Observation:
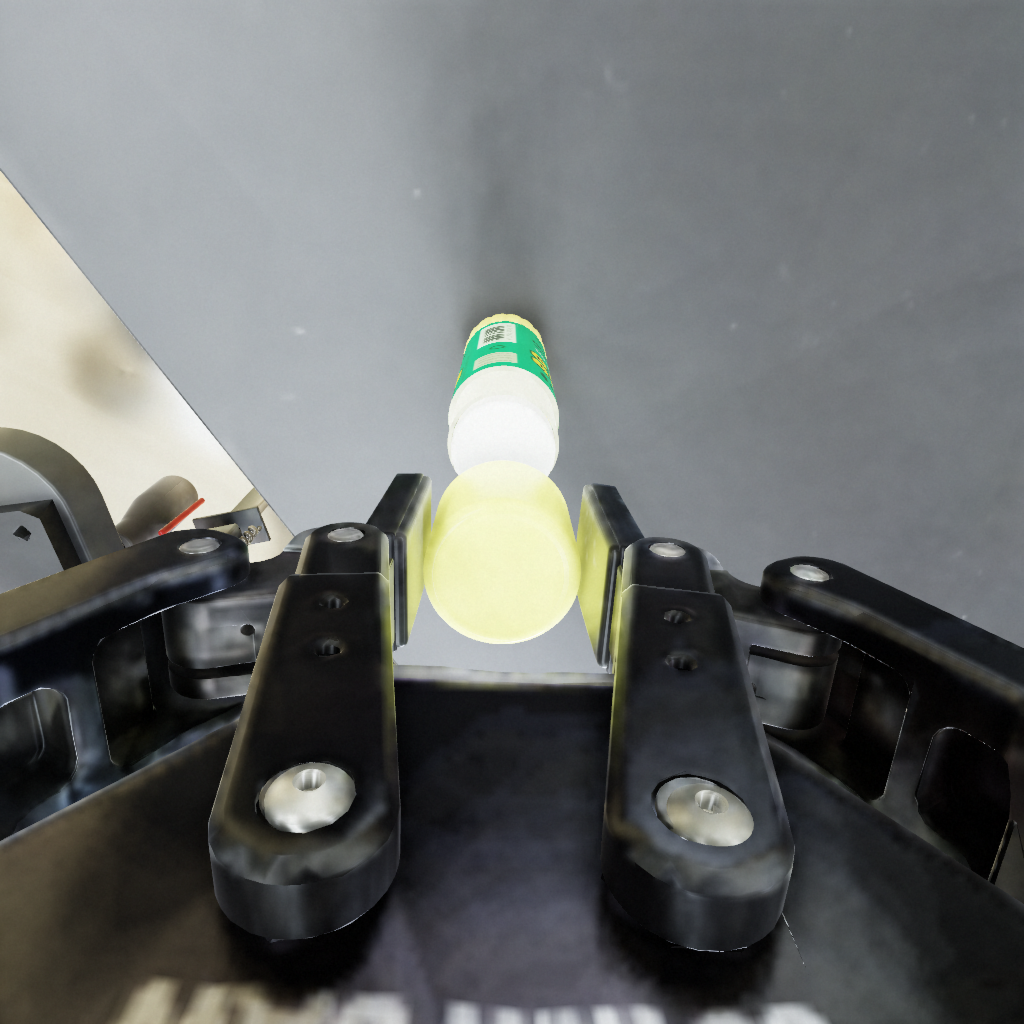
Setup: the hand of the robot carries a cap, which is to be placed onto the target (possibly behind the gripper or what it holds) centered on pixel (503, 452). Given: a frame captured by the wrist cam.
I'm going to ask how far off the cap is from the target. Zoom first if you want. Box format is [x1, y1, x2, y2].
[370, 390, 660, 680]
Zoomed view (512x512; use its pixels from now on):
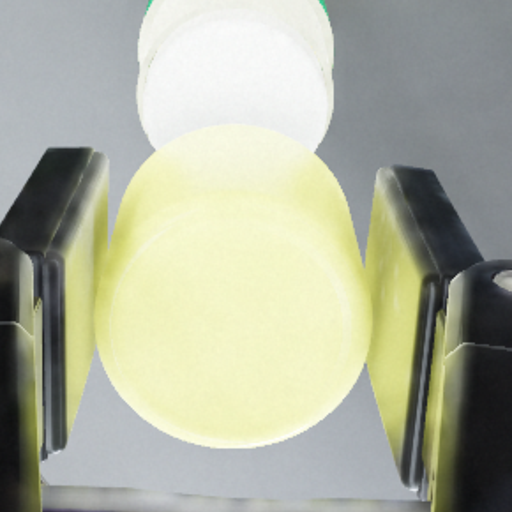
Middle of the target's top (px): x=235, y=110
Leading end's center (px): x=234, y=237
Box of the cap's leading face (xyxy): [116, 123, 351, 345]
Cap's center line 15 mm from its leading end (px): x=233, y=281
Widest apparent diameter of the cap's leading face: 236 px
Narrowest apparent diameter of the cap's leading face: 220 px
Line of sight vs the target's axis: 20°
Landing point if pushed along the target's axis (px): x=234, y=206
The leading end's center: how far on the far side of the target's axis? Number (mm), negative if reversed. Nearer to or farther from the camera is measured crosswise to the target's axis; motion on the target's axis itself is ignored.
14
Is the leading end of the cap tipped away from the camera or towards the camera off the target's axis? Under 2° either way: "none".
Away
